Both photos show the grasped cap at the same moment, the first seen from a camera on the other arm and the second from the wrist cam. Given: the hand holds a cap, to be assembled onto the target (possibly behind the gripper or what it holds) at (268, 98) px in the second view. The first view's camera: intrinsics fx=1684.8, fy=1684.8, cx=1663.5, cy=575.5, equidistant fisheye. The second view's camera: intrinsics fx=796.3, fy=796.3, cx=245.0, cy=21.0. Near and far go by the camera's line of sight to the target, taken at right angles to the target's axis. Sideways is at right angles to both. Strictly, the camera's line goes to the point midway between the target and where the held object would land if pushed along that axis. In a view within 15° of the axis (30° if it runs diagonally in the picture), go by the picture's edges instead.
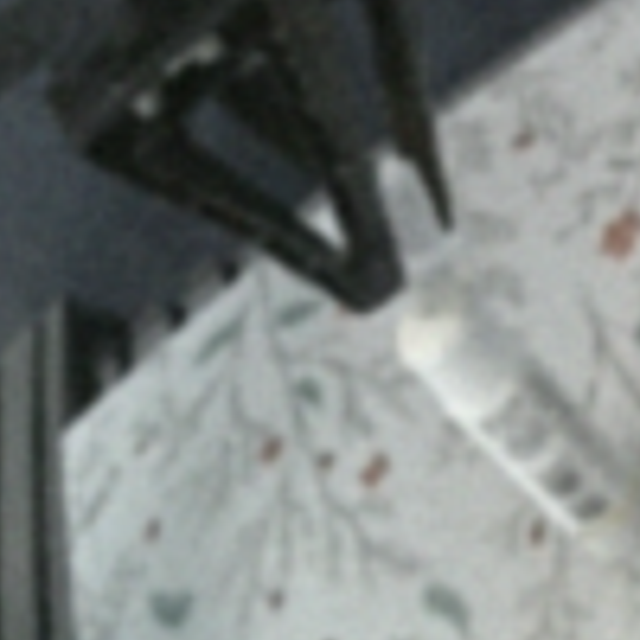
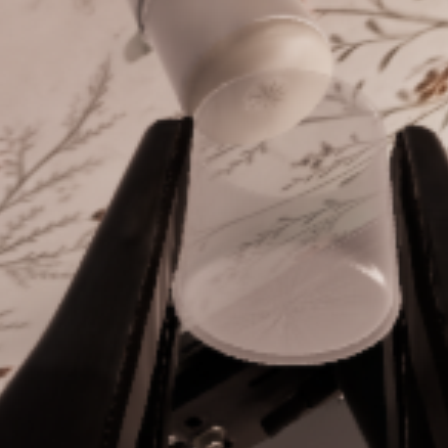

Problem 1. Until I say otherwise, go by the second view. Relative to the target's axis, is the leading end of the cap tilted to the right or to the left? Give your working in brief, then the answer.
Leading end at (287, 138)
20 mm back along its center line: (285, 269)
If it were straight, that would be at (356, 259)
The difference has a component of 66.1 px to the left
At about 8.68 px/mm, that's 66.1 / 8.68 = 7.6 mm
Its back end leans asin(7.6 / 20) = 22° that way, so its leading end points to the right
=> right
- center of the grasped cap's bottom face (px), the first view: (410, 289)
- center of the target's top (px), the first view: (429, 310)
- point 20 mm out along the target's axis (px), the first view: (381, 256)
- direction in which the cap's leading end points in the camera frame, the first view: [0.14, 0.77, 0.62]
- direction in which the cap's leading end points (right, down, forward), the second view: [0.05, -0.64, 0.77]
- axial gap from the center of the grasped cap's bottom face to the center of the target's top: 7.7 mm
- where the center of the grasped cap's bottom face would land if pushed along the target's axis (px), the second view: (265, 100)
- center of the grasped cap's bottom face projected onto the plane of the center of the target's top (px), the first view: (428, 310)
